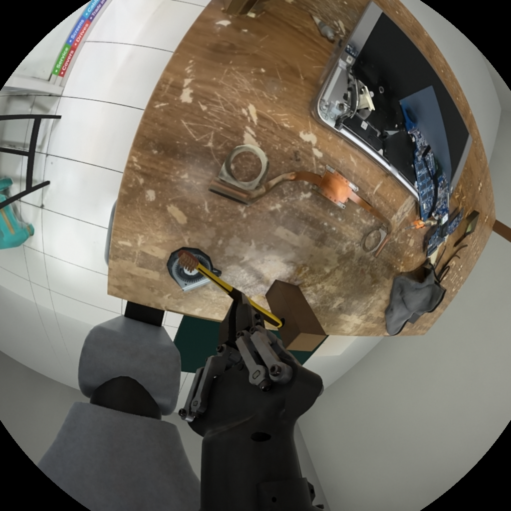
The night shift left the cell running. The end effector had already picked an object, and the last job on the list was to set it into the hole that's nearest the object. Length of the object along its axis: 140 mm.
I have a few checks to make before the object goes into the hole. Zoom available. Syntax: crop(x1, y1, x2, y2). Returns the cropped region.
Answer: crop(210, 270, 310, 370)
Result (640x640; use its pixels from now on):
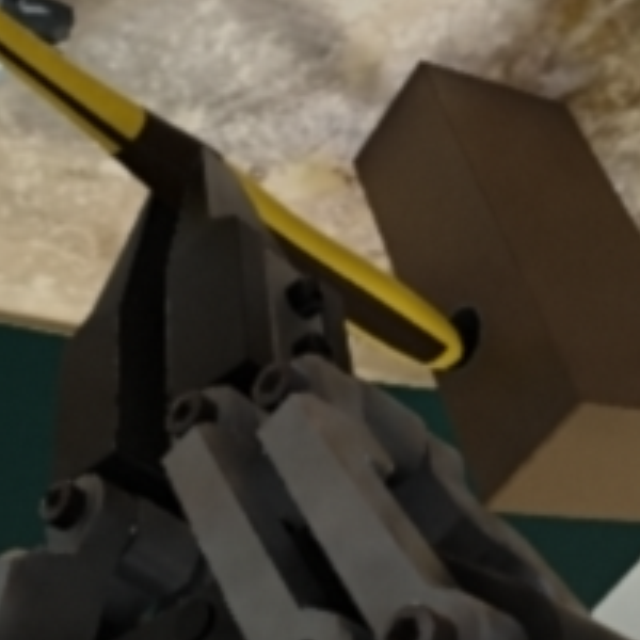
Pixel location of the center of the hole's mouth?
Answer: (460, 338)
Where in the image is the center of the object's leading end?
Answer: (452, 357)
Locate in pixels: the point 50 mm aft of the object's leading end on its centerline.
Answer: (262, 228)
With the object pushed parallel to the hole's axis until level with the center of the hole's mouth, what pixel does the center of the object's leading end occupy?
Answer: (467, 360)
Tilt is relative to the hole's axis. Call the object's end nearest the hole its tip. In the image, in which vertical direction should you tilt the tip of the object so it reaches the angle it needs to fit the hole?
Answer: Up
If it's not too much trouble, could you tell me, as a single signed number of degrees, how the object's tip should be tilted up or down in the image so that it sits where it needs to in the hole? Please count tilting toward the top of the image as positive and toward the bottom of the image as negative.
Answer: +17.4°
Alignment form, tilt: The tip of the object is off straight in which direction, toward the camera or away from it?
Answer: The tip is off straight by 10.4° away from the camera.
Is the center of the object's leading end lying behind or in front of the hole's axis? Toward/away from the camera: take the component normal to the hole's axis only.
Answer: In front
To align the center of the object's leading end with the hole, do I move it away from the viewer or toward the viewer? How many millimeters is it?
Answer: Away, 3 mm
